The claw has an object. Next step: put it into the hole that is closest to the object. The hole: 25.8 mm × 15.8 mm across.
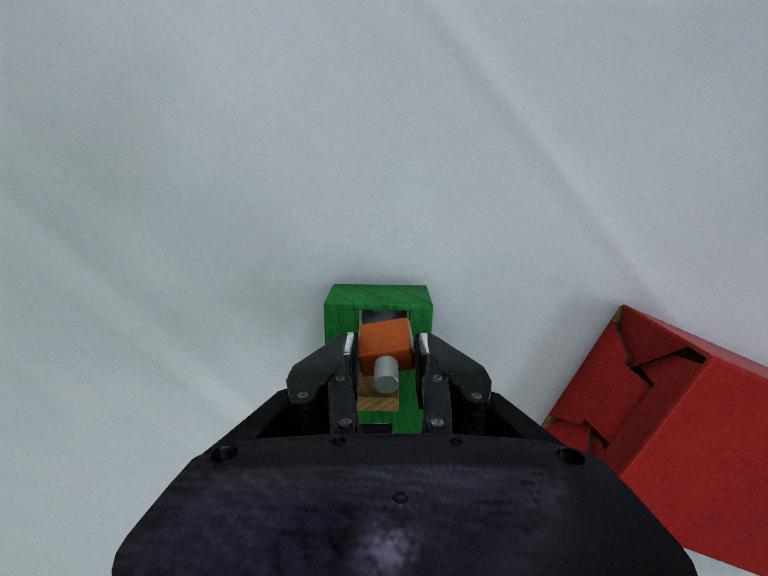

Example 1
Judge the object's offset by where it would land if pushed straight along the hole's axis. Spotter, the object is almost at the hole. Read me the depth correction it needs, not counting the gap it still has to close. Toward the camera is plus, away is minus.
-4.0 mm

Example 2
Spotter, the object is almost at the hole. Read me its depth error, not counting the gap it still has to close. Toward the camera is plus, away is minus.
+4.0 mm

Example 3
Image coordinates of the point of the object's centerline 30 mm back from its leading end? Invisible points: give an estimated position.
(386, 374)

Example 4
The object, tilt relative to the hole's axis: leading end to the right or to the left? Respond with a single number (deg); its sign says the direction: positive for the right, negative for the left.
-1

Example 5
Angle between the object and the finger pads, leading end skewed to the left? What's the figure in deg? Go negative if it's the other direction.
0

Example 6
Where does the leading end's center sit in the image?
(386, 330)

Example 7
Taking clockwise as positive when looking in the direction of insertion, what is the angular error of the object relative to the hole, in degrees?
-12°

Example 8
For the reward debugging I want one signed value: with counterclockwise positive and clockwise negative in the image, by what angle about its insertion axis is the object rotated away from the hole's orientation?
12°

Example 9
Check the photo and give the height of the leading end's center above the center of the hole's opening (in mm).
15.9 mm

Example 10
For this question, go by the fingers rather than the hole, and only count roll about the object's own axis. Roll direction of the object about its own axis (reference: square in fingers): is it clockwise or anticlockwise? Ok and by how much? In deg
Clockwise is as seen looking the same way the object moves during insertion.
Anticlockwise, 12°

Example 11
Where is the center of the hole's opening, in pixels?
(383, 325)

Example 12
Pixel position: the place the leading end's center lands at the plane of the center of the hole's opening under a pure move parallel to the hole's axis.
(386, 318)

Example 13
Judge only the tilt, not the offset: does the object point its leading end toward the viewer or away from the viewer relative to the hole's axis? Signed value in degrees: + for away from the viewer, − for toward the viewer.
-13

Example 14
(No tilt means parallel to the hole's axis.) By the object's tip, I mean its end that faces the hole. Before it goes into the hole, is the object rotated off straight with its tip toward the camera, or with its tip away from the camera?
It's rotated with its tip toward the camera.

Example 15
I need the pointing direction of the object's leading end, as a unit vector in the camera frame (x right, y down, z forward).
[0.00, -0.50, 0.87]

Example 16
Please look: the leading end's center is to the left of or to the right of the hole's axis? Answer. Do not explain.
Right

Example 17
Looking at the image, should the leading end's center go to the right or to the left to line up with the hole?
Left
